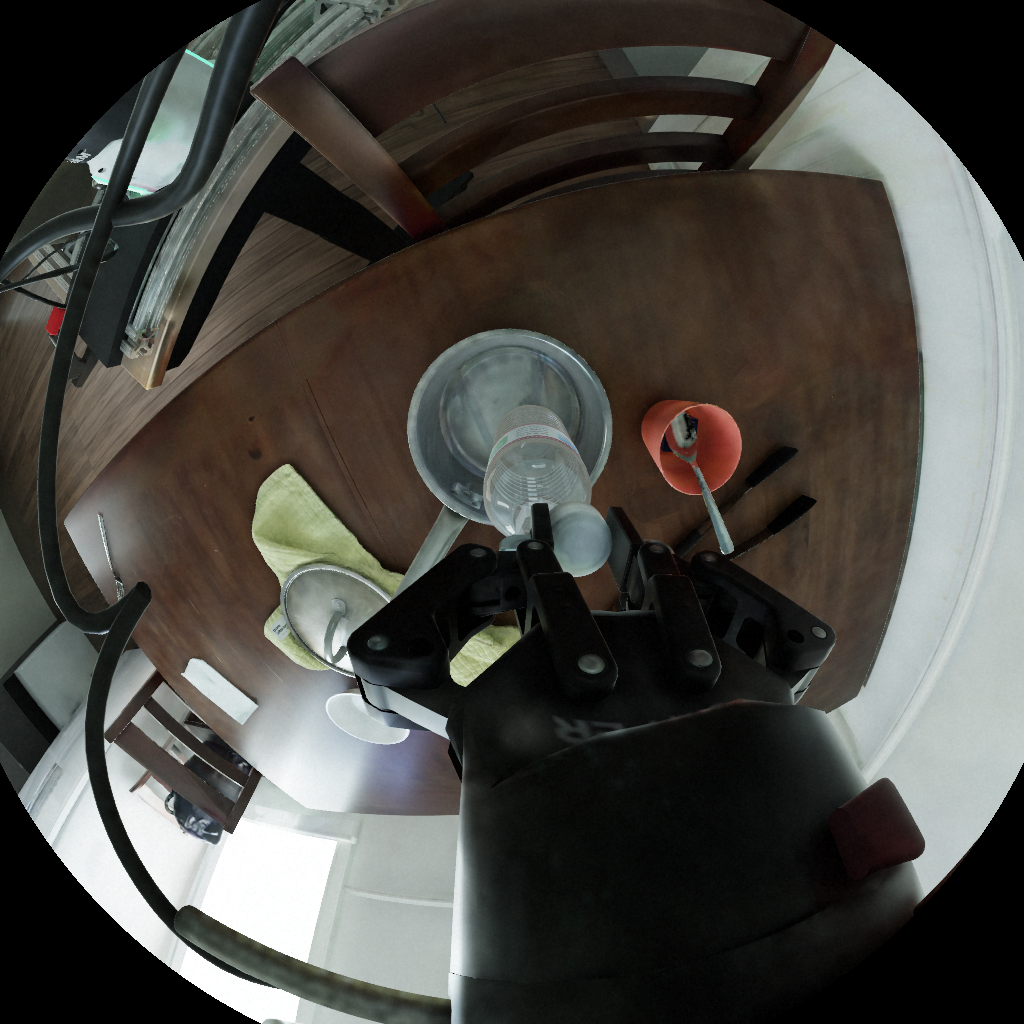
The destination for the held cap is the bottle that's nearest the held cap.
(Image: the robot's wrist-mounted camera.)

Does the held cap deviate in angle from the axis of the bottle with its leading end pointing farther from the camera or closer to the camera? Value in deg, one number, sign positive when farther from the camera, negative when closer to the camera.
7

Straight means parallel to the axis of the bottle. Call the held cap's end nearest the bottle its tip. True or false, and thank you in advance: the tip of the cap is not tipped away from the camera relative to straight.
False

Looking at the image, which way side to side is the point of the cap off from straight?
Left

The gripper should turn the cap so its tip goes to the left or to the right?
So the tip goes to the right.

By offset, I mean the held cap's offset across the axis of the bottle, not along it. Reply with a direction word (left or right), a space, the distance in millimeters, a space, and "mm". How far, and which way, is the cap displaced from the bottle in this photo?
right 14.2 mm

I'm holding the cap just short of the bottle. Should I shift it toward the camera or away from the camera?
I should shift it away from the camera.

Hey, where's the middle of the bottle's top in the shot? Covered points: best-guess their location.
[541, 532]

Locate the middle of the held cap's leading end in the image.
[572, 532]

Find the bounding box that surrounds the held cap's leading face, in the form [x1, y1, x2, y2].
[539, 500, 604, 562]

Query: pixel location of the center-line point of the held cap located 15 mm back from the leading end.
[578, 544]

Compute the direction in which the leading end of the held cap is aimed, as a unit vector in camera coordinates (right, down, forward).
[-0.01, -0.29, 0.96]

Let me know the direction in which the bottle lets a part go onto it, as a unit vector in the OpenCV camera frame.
[0.02, -0.42, 0.91]

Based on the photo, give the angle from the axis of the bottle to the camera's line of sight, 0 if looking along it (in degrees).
28°

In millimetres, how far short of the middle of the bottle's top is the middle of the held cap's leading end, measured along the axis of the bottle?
9.4 mm

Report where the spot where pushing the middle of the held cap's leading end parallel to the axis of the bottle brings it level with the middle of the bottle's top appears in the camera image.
[570, 523]
